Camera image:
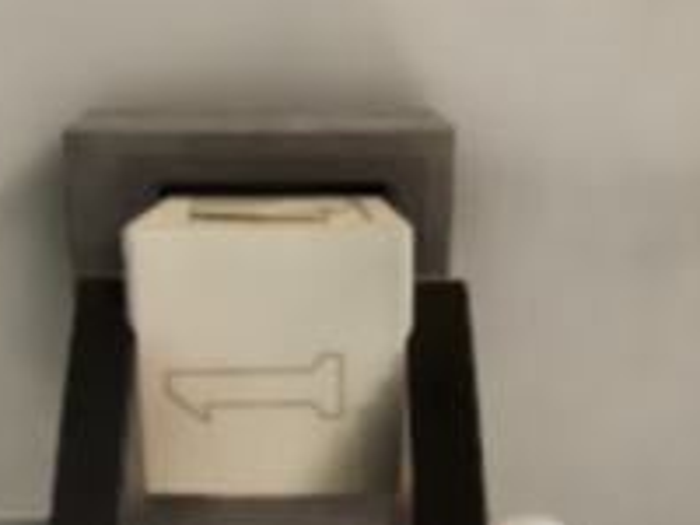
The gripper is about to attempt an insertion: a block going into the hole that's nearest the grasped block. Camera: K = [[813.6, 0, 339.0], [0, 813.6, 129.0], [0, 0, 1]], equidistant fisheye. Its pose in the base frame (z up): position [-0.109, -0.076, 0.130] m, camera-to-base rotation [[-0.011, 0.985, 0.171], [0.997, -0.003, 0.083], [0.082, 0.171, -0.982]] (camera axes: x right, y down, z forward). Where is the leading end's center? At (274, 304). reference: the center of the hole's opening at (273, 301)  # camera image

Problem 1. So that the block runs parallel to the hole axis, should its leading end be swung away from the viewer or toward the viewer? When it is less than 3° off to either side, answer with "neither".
toward
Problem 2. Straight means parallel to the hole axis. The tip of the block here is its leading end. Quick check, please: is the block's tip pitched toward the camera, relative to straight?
No
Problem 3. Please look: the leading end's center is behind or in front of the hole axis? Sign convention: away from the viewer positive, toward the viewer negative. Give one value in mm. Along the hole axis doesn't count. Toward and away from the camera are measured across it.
-1.7
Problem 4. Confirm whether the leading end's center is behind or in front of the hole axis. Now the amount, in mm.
1.7 mm in front
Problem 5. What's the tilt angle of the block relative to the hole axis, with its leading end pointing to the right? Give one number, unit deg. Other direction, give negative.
+1
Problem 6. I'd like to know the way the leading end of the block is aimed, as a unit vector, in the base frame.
[0.15, 0.02, -0.99]
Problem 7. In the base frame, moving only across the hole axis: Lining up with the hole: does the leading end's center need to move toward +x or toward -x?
+x
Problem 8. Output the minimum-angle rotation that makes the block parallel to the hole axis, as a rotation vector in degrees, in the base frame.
[-1, 9, 0]
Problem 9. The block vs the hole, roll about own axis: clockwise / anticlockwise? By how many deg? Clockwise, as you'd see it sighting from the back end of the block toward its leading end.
0°
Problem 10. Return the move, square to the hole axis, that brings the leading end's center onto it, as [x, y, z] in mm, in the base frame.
[1.7, -0.1, 0.0]
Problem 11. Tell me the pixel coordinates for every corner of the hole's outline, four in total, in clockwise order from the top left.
(146, 182), (397, 181), (390, 404), (160, 407)
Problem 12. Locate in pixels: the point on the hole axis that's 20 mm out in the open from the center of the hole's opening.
(274, 361)
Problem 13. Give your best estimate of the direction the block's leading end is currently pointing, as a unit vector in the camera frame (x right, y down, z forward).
[-0.06, -0.02, 1.00]
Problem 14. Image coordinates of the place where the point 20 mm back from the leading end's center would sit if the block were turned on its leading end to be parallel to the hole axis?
(275, 368)
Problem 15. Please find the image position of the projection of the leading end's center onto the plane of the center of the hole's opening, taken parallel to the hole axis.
(274, 290)
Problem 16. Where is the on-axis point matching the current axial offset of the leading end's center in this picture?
(273, 315)
